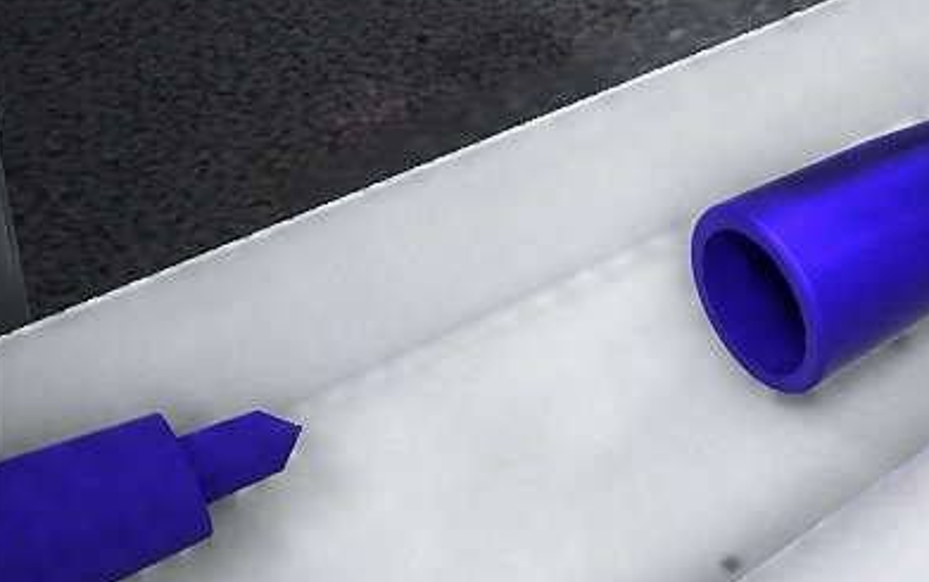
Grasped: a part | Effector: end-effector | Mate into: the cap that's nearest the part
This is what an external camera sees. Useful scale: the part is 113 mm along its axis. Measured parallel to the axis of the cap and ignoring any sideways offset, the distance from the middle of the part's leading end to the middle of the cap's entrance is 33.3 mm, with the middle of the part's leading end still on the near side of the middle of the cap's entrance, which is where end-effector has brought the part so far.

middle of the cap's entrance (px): [753, 303]
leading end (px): [303, 426]
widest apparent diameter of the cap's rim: 161 px
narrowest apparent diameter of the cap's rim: 79 px
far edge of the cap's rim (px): [717, 319]
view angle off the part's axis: 80°
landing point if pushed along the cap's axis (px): [739, 217]
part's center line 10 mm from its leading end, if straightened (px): [140, 504]
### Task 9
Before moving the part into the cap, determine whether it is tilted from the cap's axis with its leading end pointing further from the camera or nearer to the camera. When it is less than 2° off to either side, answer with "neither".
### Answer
nearer
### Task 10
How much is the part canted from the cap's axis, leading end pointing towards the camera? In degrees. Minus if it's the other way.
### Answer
7
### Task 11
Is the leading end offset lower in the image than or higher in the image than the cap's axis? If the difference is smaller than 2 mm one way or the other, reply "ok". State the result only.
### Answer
higher
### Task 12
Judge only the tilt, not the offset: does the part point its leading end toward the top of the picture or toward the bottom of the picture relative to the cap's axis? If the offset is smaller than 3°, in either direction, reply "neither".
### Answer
down
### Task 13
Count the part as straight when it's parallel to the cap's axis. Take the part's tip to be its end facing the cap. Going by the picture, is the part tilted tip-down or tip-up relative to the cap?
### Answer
tip-down
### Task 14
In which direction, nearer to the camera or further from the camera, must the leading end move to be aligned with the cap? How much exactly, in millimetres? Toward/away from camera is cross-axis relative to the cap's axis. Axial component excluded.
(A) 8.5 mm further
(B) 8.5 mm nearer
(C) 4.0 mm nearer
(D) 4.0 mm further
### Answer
D
